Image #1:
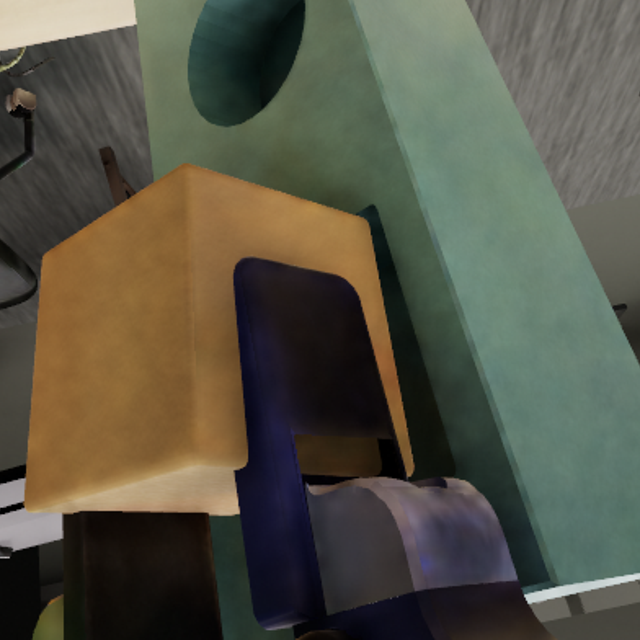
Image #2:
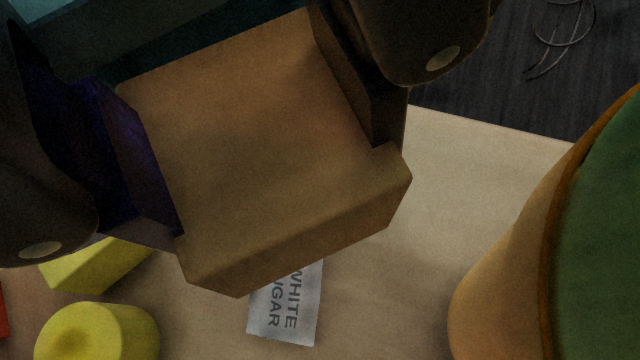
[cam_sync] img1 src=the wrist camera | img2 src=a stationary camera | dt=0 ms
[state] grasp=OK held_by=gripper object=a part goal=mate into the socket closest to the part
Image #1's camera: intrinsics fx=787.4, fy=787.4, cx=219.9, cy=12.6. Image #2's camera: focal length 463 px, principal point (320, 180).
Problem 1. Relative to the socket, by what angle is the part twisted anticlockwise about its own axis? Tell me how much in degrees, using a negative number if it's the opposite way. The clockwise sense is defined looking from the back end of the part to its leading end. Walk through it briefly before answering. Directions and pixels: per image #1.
Across its leading end, its midline runs from (288, 256) to (317, 498)
Matched to the socket, that would run from (281, 260) to (325, 496)
So it's rolled about 5° clockwise
Final answer: -5
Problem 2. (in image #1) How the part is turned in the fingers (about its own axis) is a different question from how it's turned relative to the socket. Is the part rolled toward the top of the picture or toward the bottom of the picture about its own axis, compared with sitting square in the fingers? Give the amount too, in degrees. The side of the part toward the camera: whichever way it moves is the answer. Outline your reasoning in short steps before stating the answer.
Across its leading end, its midline runs from (288, 256) to (317, 498)
Square in the fingers, that would run from (281, 260) to (326, 495)
So it's rolled about 6° toward the bottom of the picture
Final answer: 6 degrees down
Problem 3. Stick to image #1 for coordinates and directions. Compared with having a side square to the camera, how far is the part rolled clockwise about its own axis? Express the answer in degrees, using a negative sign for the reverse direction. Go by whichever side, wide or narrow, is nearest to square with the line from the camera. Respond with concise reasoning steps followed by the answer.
Across its leading end, its midline runs from (288, 256) to (317, 498)
Square to the camera, that would run from (312, 251) to (289, 496)
So it's rolled about 19° anticlockwise
Final answer: -19
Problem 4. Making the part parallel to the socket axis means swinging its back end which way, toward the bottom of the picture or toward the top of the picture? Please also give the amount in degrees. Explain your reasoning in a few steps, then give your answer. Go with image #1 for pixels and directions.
Leading end at (301, 367)
30 mm back along its center line: (144, 342)
If it were straight, that would be at (141, 353)
The difference has a component of 10.8 px toward the top of the picture
At about 8.0 px/mm, that's 10.8 / 8.0 = 1.4 mm
Its back end leans asin(1.4 / 30) = 3° that way, so its leading end points toward the bottom of the picture
Final answer: 3 degrees down
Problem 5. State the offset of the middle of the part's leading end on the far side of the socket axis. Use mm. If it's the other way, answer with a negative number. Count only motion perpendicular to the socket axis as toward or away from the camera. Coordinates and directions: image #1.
+0.2
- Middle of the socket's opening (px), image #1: (316, 372)
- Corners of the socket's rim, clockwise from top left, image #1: (218, 302), (374, 201), (459, 476), (256, 547)
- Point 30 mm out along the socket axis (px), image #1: (160, 360)
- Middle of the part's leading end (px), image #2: (235, 90)
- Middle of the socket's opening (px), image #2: (229, 77)
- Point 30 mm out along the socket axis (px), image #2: (290, 200)
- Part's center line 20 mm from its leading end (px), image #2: (274, 172)
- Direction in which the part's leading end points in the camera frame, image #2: [-0.43, -0.86, 0.29]
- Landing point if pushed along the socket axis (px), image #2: (230, 79)
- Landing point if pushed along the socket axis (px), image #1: (315, 368)
